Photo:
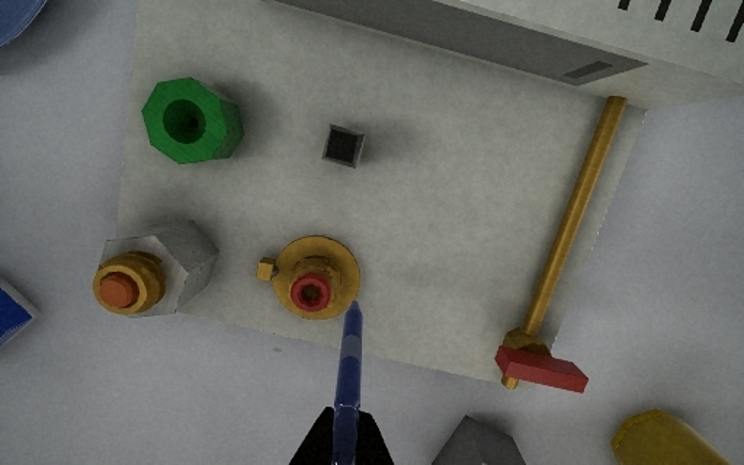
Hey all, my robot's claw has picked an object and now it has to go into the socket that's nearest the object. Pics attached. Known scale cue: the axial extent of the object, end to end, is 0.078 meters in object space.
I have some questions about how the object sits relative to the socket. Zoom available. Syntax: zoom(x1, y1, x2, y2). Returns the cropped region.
zoom(280, 230, 440, 390)
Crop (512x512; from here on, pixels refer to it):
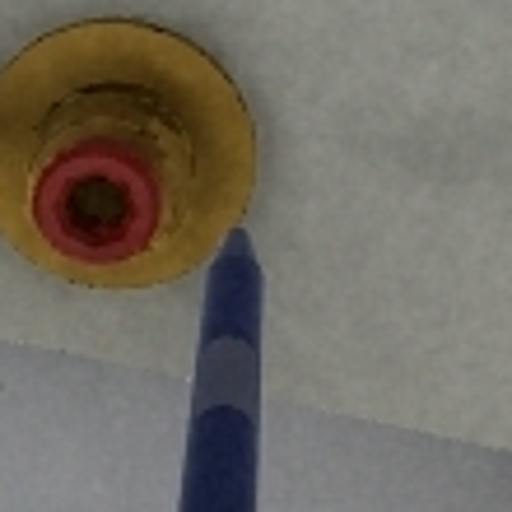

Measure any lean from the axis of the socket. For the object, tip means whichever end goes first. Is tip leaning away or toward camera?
toward

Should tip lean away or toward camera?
away

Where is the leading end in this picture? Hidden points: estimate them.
[237, 237]

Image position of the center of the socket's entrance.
[95, 209]

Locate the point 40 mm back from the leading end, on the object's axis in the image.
[223, 431]

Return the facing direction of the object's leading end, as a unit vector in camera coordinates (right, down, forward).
[-0.01, -0.33, 0.95]

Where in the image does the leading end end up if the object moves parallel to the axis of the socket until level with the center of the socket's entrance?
[238, 232]
